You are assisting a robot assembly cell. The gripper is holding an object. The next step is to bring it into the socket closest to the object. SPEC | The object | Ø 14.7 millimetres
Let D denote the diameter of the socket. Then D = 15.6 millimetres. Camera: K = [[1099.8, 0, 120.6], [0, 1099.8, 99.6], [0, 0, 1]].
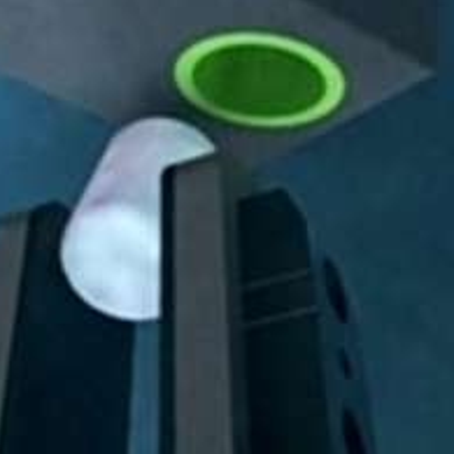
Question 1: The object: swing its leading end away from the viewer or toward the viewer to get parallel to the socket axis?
toward
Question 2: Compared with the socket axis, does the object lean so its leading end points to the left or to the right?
right
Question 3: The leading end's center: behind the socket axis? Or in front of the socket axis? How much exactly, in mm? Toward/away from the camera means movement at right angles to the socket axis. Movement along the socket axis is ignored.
behind, 10 mm
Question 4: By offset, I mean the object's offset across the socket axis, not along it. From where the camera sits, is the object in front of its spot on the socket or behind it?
behind
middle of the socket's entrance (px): (258, 82)
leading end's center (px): (165, 168)
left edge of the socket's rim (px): (191, 73)
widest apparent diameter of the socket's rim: 136 px
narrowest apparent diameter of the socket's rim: 73 px
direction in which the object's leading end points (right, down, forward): [0.23, -0.44, 0.87]
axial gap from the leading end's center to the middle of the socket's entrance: 7 mm
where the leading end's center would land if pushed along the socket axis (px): (173, 116)
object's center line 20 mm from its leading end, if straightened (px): (140, 324)
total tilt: 31.8°
